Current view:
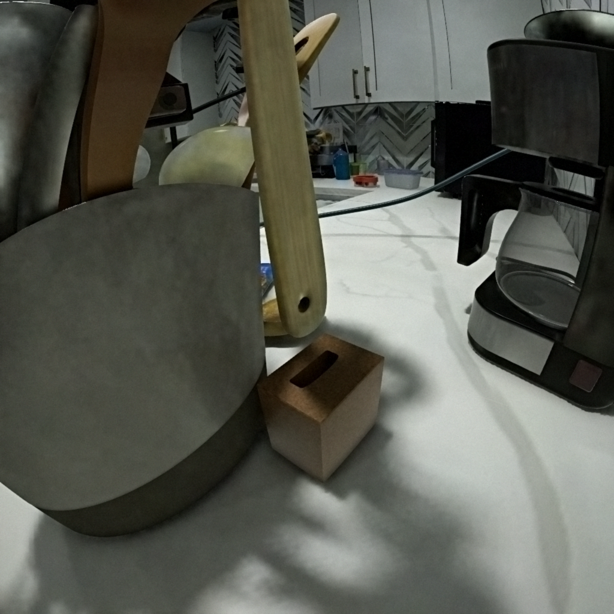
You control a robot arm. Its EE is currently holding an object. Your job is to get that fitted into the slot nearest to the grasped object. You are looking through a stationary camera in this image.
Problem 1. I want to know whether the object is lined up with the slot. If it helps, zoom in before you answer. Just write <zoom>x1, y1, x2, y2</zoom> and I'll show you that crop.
<zoom>130, 110, 460, 440</zoom>
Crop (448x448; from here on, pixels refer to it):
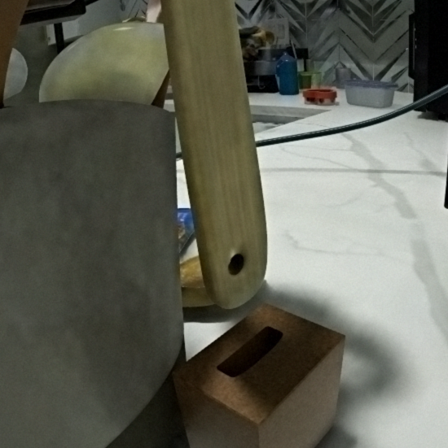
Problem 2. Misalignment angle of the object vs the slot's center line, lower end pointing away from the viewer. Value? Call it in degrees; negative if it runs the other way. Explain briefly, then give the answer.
If it were straight, the object would be seen about 56° from end-on
It's seen about 53° from end-on
Its upper end leans 56 - 53 = 3° toward the viewer, so its lower end points away from the viewer
Answer: +3
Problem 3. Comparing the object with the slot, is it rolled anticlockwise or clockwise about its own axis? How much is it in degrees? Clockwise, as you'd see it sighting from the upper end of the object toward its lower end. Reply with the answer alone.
clockwise, 3°
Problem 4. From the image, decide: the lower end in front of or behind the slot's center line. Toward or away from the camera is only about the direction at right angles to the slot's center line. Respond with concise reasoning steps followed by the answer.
Lower end at [241, 299], slot at [253, 351]
Gap along the axis ≈ 21.4 mm
Pushed straight in, it lands at [245, 344]
Its miss has a component of 6.9 px away from the viewer
Scale that way ≈ 1.69 px/mm
Offset = 6.9 / 1.69 = 4.1 mm
Answer: behind
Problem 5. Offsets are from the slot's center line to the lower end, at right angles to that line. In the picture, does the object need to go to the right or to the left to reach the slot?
It needs to go to the right.
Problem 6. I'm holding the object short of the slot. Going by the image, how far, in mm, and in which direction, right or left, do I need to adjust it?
2.8 mm, right
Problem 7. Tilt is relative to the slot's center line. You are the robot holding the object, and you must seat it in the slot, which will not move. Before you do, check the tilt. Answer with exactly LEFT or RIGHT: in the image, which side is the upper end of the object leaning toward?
LEFT
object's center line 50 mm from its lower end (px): [226, 166]
